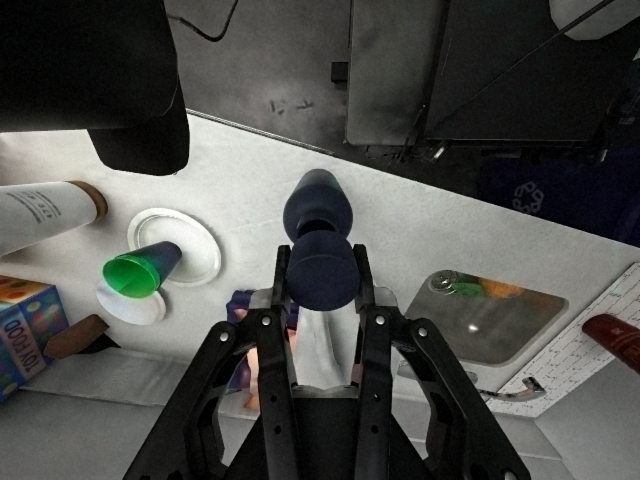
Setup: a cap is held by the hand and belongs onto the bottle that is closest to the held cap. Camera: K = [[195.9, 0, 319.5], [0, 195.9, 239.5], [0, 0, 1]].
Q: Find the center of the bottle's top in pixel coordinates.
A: (317, 238)

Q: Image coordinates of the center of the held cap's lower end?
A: (322, 257)

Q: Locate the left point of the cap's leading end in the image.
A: (290, 257)

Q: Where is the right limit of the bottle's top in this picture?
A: (340, 238)

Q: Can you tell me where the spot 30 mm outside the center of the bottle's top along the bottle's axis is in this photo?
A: (317, 256)

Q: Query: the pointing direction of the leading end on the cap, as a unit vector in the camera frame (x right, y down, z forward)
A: [0.00, -0.50, 0.87]

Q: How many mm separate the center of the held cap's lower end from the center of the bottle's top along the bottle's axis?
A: 29 mm

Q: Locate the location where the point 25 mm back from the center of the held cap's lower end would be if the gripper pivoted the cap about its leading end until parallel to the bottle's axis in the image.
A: (322, 279)

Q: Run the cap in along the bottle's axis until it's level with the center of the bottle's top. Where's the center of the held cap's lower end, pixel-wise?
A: (321, 239)

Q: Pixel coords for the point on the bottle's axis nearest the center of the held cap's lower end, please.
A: (317, 256)

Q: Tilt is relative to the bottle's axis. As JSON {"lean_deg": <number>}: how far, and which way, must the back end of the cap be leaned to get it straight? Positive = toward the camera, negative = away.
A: {"lean_deg": 5}

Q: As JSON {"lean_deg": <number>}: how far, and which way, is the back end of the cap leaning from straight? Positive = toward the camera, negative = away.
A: {"lean_deg": -5}

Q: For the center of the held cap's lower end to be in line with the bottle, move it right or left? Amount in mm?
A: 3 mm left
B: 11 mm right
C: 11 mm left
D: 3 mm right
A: A

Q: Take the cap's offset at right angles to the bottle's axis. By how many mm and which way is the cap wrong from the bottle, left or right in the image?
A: 3 mm right
